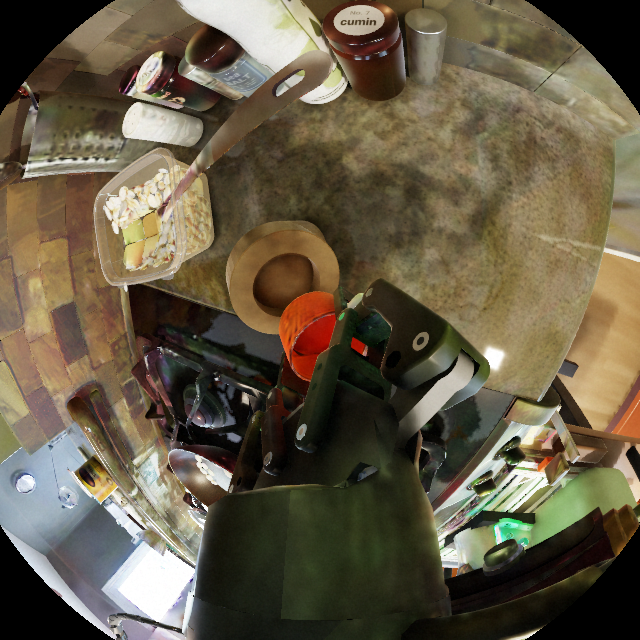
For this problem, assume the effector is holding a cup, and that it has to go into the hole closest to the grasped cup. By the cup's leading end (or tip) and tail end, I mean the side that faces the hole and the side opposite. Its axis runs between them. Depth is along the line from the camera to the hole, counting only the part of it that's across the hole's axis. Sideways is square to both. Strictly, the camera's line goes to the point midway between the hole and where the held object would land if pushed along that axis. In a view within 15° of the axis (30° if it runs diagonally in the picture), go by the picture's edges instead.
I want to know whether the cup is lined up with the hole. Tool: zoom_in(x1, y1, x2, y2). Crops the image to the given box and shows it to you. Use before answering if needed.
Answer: zoom_in(190, 220, 360, 390)
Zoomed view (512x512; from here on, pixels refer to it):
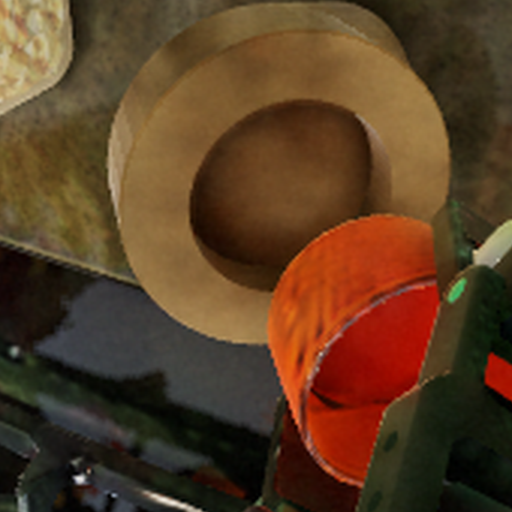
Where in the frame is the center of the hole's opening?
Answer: (294,200)
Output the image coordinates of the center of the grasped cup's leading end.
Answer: (369,309)
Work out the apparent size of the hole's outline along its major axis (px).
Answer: 212 px
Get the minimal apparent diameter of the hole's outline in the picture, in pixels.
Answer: 181 px
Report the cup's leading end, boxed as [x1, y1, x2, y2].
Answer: [266, 213, 463, 396]
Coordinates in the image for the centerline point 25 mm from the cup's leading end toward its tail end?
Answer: (408,367)
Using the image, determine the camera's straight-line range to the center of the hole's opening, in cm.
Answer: 19.4 cm
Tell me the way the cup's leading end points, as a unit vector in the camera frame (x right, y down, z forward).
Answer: [-0.36, -0.48, 0.80]
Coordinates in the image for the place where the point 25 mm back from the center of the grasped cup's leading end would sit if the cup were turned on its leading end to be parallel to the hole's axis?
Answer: (412,372)
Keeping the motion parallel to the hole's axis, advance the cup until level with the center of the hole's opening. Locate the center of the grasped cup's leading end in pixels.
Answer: (334,259)
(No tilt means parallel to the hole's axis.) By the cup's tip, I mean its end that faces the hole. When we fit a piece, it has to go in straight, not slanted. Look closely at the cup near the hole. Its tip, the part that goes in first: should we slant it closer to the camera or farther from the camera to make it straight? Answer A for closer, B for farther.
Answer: A
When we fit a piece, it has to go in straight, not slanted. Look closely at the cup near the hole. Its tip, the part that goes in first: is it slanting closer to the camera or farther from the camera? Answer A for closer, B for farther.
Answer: B
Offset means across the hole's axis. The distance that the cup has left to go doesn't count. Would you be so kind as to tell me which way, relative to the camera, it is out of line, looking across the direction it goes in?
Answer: Away from the camera
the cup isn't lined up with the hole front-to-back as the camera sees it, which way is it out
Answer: back, away from the camera
